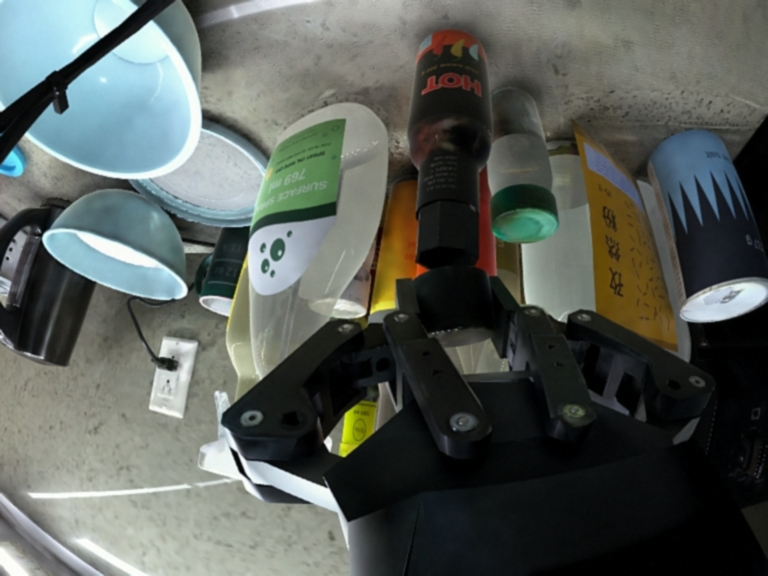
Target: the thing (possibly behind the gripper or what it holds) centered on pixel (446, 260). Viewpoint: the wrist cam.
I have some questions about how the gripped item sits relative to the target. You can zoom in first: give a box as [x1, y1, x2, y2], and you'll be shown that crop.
[380, 200, 530, 350]
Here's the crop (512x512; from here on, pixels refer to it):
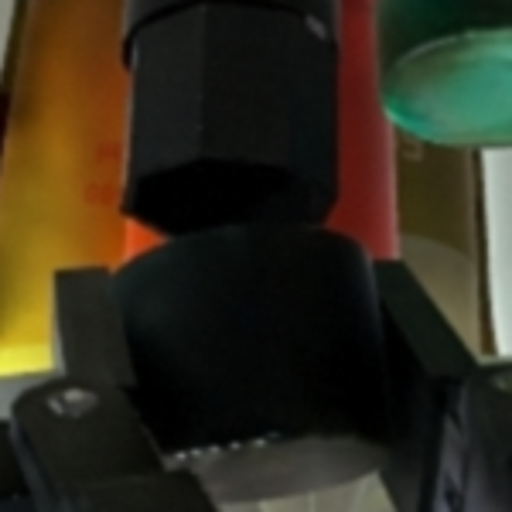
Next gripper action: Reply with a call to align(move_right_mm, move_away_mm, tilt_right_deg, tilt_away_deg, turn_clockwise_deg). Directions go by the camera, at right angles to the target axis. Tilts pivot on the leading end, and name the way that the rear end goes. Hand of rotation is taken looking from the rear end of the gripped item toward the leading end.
align(-1.8, -1.5, -9, -1, 0)
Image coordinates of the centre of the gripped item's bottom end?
(238, 278)
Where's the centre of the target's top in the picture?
(226, 205)
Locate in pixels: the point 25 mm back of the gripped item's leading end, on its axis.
(260, 471)
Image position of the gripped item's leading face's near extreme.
(241, 222)
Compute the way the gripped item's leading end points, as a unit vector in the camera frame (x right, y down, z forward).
[-0.05, -0.93, 0.36]
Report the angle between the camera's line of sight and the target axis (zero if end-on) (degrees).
63.8°
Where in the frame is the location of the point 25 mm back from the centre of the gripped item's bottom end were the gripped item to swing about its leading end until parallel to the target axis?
(228, 471)
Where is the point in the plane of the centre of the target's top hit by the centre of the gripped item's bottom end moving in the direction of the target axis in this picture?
(240, 210)
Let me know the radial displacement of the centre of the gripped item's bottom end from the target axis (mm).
2.3 mm
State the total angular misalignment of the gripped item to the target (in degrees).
8.8°
